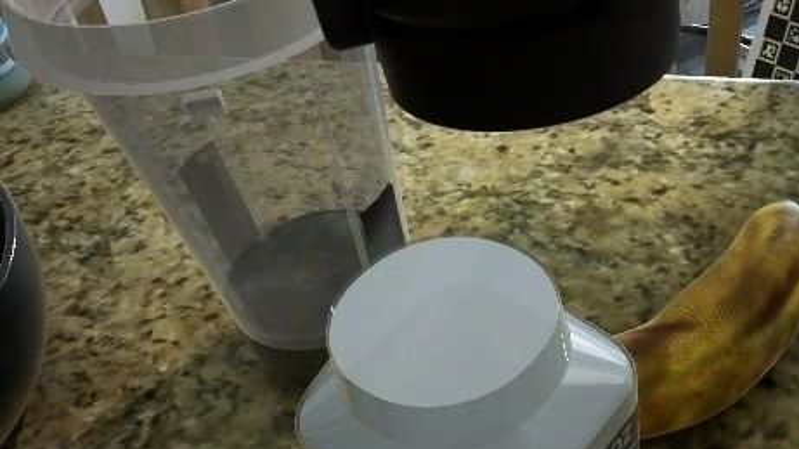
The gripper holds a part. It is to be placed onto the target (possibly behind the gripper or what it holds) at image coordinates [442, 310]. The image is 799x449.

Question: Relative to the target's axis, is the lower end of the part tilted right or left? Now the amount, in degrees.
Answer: right, 2 degrees
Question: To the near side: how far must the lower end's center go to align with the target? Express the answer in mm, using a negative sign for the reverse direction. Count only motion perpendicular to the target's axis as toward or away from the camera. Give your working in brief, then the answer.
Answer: Lower end at (533, 59), target at (442, 310)
Gap along the axis ≈ 36.9 mm
Pushed straight on, it lands at (552, 231)
Its miss has a component of 58.2 px to the far side
Scale that way ≈ 3.68 px/mm
Offset = 58.2 / 3.68 = 15.8 mm
So: 15.8
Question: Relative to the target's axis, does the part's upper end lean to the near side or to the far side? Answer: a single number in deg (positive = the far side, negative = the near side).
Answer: 6
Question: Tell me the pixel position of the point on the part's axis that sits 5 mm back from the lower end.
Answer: (528, 29)
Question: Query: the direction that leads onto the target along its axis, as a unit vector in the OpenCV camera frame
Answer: [0.08, 0.68, 0.73]
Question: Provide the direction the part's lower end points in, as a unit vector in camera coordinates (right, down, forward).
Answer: [0.14, 0.74, 0.65]
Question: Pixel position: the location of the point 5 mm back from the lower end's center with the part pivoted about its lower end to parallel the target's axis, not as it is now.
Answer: (530, 30)
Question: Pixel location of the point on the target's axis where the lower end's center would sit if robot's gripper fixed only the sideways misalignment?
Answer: (395, 138)
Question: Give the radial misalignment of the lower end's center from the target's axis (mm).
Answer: 27.8 mm
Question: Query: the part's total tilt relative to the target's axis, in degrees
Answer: 6 degrees
